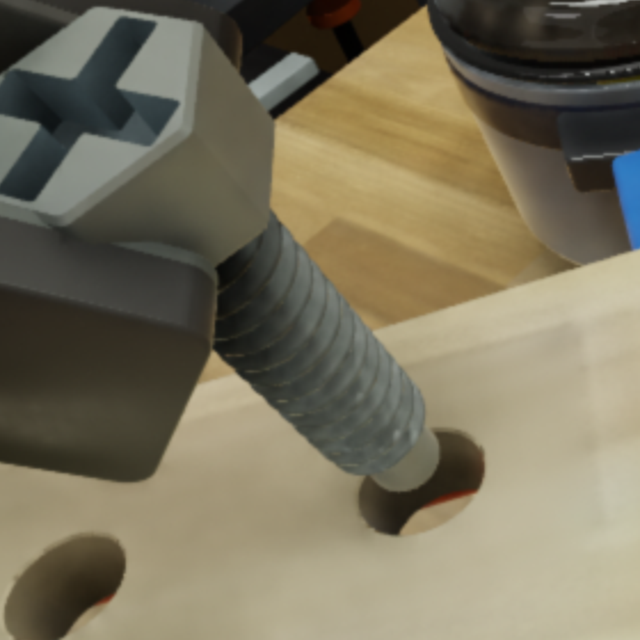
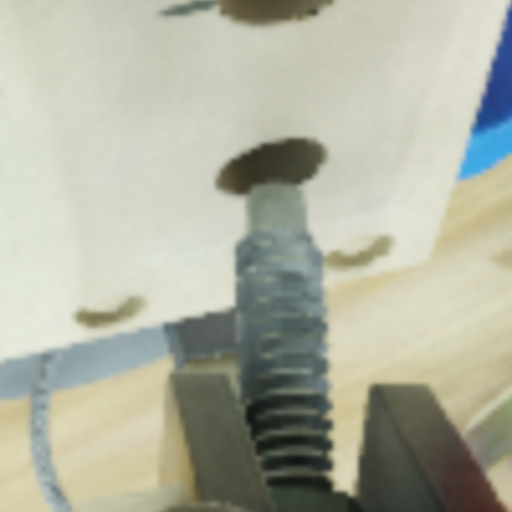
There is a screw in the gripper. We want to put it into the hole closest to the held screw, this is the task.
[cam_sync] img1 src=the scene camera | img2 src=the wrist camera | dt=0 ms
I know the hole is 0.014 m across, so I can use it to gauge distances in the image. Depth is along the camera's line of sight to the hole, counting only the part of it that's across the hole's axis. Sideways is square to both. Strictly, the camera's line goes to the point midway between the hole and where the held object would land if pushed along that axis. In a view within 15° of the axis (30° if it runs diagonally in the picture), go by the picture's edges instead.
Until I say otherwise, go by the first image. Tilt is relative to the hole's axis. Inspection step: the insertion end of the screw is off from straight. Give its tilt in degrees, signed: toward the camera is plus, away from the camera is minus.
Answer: -11°

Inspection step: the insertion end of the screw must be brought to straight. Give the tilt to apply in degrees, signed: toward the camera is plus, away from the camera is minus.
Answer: 11°

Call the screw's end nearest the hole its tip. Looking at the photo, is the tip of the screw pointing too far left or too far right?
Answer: It's pointing too far right.

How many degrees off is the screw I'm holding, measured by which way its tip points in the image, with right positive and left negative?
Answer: 8°

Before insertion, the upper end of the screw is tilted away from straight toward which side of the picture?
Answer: Left
